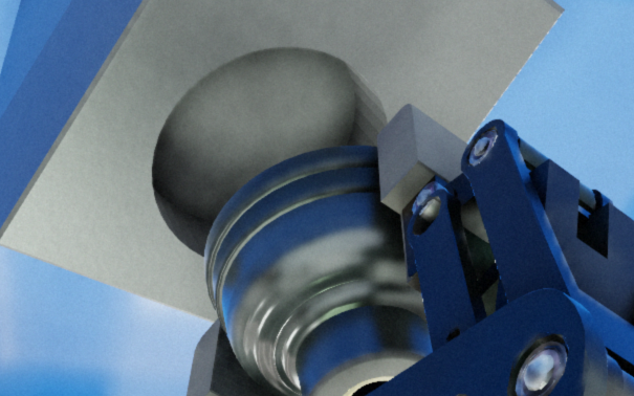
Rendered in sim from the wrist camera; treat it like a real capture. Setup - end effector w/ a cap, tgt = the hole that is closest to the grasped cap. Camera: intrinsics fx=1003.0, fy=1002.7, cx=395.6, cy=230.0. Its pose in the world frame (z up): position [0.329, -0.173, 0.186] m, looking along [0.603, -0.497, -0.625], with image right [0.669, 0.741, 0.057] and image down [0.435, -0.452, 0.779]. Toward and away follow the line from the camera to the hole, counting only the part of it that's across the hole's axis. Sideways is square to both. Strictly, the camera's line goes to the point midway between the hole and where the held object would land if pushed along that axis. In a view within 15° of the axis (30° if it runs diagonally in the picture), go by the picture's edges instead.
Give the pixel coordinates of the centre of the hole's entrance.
(275, 163)
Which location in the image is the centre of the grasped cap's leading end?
(338, 250)
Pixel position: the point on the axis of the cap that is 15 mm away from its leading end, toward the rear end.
(355, 318)
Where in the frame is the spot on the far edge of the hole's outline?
(330, 243)
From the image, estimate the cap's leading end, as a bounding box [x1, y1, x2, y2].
[204, 142, 465, 342]
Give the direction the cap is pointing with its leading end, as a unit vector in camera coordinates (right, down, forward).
[-0.22, -0.65, 0.73]
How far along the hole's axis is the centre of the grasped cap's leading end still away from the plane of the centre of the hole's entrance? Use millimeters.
31.2 mm
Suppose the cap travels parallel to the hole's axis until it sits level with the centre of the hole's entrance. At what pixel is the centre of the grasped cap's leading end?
(276, 160)
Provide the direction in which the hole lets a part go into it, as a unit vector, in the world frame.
[-0.02, -0.45, -0.89]
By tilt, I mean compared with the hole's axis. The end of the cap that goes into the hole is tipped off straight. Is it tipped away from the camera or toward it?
toward
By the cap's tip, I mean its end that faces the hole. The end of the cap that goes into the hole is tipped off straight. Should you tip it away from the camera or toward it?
away
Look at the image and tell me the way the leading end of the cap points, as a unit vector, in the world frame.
[0.02, -0.23, -0.97]
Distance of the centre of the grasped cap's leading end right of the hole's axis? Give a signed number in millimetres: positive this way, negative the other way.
0.5
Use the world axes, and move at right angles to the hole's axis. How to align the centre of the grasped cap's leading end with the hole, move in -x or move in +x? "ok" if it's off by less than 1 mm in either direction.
ok
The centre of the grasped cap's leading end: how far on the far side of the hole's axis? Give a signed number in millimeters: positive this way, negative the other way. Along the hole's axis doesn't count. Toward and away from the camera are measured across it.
-0.6
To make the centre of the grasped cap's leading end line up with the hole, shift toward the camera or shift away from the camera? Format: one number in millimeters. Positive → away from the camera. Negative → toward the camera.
0.6
